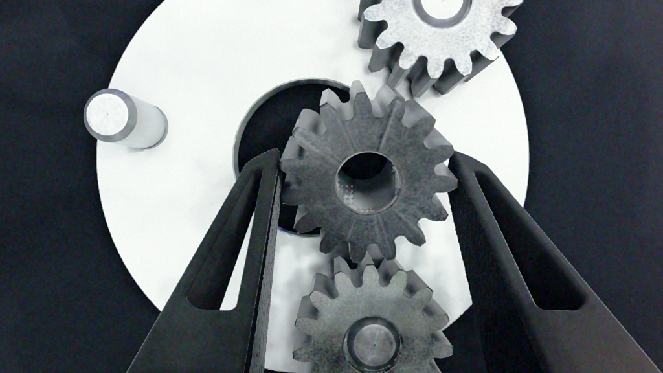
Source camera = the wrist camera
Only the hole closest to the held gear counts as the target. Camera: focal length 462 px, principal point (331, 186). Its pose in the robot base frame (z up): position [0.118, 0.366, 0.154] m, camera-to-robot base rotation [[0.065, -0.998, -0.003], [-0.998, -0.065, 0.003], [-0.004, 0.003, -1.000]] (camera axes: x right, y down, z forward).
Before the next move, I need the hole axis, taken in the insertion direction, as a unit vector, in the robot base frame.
[0.00, 0.00, -1.00]
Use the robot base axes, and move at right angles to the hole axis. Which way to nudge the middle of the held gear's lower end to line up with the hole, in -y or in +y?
+y
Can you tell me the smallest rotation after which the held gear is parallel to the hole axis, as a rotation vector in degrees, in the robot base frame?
[-1, 18, 0]
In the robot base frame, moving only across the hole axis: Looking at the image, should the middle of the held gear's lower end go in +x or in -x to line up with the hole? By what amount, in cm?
0.11 cm -x
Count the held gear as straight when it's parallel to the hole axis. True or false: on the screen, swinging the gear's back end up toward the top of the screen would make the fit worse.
False
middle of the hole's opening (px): (312, 157)
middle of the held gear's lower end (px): (361, 154)
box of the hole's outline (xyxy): [233, 78, 392, 236]
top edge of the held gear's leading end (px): (363, 79)
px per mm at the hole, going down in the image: 3.2
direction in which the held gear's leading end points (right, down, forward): [0.01, -0.32, 0.95]
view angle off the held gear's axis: 15°
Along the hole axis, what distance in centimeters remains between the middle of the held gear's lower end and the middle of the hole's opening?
Can't tell exactly when looking along the axis: about 1.00 to 2.50 cm. A side view would settle it.
